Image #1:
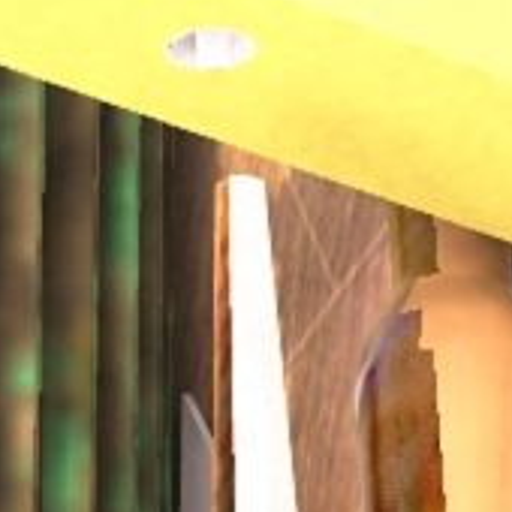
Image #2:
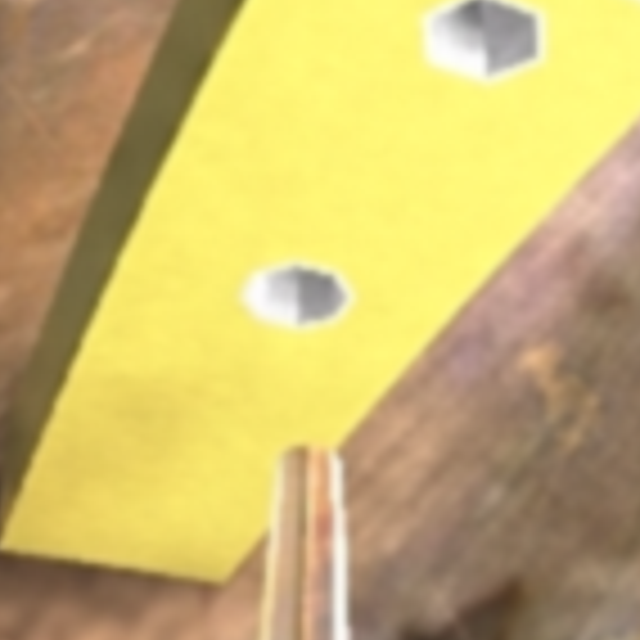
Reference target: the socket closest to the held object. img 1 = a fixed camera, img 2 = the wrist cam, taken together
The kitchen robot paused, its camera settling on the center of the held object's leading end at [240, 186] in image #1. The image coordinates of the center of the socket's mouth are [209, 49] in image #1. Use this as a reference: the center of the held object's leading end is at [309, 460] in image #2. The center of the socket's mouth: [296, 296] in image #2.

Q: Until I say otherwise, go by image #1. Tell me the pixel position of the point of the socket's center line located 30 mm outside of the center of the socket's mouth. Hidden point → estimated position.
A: [219, 282]

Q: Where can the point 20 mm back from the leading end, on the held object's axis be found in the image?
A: [247, 345]

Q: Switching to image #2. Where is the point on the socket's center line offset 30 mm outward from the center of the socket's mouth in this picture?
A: [289, 556]

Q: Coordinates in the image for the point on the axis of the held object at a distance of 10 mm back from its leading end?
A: [306, 552]

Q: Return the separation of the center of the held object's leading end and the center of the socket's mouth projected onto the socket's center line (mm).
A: 18.2

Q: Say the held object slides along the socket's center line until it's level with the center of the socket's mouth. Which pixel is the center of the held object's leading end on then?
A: [312, 311]

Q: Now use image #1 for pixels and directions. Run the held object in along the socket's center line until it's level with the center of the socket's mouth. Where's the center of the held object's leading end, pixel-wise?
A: [234, 46]

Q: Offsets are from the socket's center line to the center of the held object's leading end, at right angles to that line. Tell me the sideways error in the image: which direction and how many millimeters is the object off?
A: Right, 2.9 mm

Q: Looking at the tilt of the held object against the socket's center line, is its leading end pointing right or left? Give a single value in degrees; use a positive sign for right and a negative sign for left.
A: -0.2

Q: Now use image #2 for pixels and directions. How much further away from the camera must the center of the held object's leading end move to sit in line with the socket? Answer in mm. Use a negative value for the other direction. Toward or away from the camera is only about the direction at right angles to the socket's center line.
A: -2.5

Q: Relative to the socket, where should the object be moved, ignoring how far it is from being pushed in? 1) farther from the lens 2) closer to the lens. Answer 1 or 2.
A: 2
